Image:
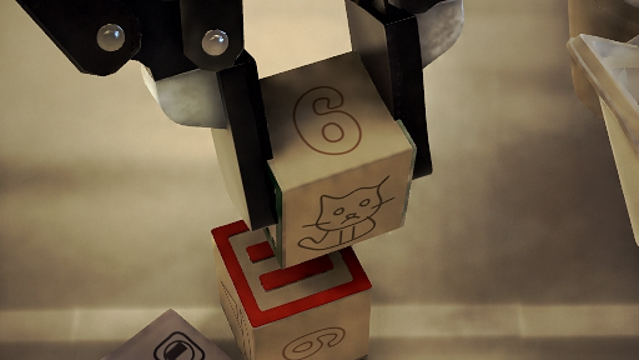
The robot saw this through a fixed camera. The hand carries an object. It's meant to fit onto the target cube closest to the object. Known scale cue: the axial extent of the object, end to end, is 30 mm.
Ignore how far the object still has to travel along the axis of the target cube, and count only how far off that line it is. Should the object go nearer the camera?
Yes
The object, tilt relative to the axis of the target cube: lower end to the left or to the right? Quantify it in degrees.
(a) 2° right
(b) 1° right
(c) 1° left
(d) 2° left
d
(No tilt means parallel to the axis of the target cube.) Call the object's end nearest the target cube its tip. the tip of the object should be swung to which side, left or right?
right
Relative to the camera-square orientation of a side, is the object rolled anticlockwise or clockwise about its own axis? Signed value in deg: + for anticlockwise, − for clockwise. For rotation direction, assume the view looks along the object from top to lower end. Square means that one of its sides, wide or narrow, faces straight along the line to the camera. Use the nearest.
25
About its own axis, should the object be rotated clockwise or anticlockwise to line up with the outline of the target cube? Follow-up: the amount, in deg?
Clockwise, 1°
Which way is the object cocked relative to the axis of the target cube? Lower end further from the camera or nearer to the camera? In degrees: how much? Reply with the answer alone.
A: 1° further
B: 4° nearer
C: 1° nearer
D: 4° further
D
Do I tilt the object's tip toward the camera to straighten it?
Yes.
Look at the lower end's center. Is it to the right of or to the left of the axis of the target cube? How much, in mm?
Right, 7 mm
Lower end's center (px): (317, 198)
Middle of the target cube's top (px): (289, 257)
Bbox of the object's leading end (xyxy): [234, 132, 404, 270]
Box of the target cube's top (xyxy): [208, 191, 373, 329]
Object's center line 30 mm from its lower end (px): (321, 116)
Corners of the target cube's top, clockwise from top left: (208, 228), (323, 191), (373, 286), (252, 329)
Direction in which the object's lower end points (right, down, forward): [-0.03, 0.58, 0.81]
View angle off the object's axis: 35°
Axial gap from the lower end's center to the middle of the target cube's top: 9 mm
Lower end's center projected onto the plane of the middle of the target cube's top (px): (318, 221)
